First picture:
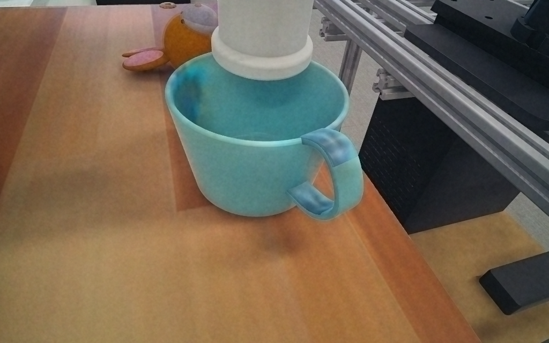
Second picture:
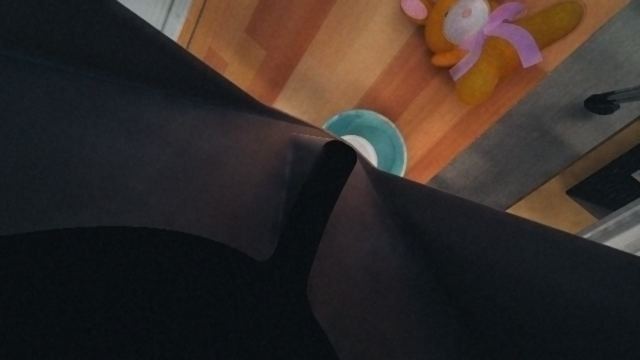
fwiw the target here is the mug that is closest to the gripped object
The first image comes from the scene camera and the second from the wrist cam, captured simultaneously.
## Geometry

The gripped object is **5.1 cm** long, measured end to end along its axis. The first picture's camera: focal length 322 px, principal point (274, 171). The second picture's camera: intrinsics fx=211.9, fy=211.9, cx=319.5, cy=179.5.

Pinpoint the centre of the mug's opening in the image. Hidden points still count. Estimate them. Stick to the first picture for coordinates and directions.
(259, 86)
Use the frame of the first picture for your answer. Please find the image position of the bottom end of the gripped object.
(261, 53)
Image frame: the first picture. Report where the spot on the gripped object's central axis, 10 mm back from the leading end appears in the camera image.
(264, 20)
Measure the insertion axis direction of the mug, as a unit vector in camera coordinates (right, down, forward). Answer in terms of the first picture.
[-0.08, 0.71, 0.70]
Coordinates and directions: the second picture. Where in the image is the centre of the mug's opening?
(355, 159)
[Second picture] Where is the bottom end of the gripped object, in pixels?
(351, 161)
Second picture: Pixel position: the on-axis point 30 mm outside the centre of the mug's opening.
(341, 165)
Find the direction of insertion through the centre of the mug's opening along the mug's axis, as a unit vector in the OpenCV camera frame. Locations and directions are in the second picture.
[0.37, -0.18, 0.91]
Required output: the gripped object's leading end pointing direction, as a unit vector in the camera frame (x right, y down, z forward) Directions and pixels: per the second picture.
[0.42, -0.23, 0.88]
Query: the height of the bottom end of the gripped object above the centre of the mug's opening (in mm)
10.9 mm
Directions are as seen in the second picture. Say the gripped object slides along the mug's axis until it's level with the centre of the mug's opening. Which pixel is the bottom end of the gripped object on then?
(355, 159)
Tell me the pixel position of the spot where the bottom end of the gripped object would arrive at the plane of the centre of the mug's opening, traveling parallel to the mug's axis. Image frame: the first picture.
(260, 86)
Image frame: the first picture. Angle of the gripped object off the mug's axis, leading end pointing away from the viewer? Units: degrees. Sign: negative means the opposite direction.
5
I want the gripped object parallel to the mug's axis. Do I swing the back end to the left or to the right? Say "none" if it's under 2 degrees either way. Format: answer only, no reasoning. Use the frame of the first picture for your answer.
none
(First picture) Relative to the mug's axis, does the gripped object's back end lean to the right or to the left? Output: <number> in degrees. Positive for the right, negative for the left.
1
